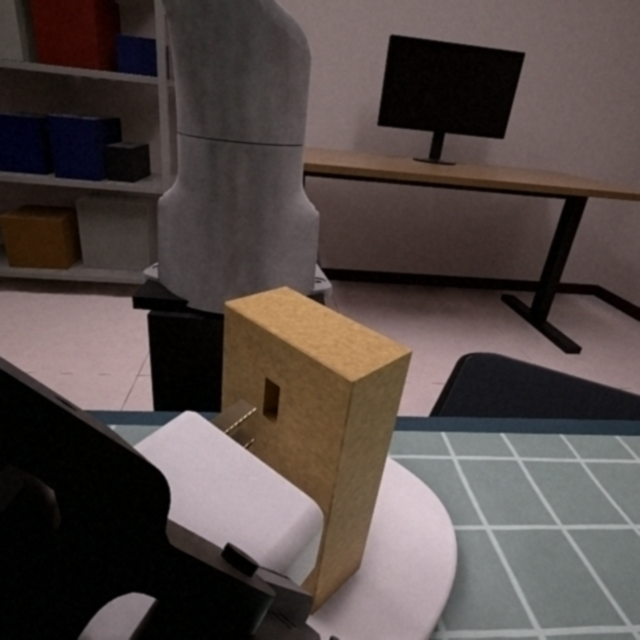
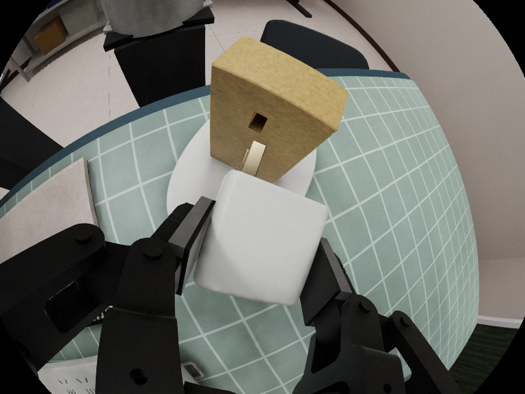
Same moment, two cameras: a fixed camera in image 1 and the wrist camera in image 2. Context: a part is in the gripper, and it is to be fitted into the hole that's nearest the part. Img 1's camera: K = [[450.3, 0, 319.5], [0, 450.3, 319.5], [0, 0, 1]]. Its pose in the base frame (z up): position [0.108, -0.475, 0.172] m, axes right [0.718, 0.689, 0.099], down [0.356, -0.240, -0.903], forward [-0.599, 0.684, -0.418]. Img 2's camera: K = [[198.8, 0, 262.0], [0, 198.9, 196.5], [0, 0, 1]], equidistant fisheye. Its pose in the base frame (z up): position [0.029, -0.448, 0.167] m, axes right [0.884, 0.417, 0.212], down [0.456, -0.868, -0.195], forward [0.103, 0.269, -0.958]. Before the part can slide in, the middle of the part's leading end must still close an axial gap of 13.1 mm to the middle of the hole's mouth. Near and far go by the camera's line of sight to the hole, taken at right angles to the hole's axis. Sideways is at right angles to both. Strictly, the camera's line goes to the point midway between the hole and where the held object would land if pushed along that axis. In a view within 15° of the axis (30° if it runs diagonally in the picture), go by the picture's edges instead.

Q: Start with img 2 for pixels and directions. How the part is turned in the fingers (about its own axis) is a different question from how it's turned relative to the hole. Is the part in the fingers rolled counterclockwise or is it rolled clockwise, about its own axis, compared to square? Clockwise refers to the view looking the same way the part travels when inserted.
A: clockwise

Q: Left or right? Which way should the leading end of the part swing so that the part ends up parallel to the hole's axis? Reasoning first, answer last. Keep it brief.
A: Leading end at [255, 147]
50 mm back along its center line: [217, 256]
If it were straight, that would be at [201, 252]
The difference has a component of 18.0 px right
At about 2.47 px/mm, that's 18.0 / 2.47 = 7.3 mm
Its rear end leans asin(7.3 / 50) = 8° that way, so its leading end points left
So: right

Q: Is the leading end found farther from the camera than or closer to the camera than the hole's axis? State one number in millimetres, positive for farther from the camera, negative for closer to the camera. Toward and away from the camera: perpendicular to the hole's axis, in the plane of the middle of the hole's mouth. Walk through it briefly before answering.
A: Img 2: leading end at [255, 147], hole at [257, 123]
Img 1: leading end at [248, 420], hole at [271, 401]
Let g be the gap along the axis, d the offset away from img 2's camera, and s the offset to the right in img 2
s ≈ 5.0 mm
In img 2 it looks 9.4 mm out along the axis: 0.83 g + 0.55 d - 0.02 s = 9.4
In img 1 it looks 2.1 mm across the axis (down is positive): 0.66 d + 0.75 s = 2.1
Solving: g = 13.1 mm, d = -2.5 mm
So: -2.5

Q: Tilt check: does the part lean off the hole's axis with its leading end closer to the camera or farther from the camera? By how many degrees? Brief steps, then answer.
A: If it were straight, the part would be seen about 62° from end-on
It's seen about 70° from end-on
Its rear end leans 70 - 62 = 8° farther from the camera, so its leading end points closer to the camera
So: 8° closer

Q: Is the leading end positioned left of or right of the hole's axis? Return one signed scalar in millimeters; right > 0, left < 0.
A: 5.0

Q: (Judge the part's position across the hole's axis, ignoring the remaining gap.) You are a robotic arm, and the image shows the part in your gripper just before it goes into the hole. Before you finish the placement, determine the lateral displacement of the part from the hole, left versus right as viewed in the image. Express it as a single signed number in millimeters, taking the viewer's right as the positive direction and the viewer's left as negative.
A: +5.0 mm
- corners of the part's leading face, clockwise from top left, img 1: [241, 397], [257, 408], [255, 442], [240, 430]
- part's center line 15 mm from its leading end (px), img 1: [209, 451]
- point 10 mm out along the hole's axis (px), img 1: [245, 413]
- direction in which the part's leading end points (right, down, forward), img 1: [0.59, -0.40, 0.70]
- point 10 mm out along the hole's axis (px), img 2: [247, 138]
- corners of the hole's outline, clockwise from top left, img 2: [253, 111], [267, 118], [260, 133], [248, 127]
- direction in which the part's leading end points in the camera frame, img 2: [0.32, -0.94, 0.12]
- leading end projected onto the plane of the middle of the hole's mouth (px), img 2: [267, 125]
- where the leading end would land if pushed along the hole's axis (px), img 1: [282, 403]
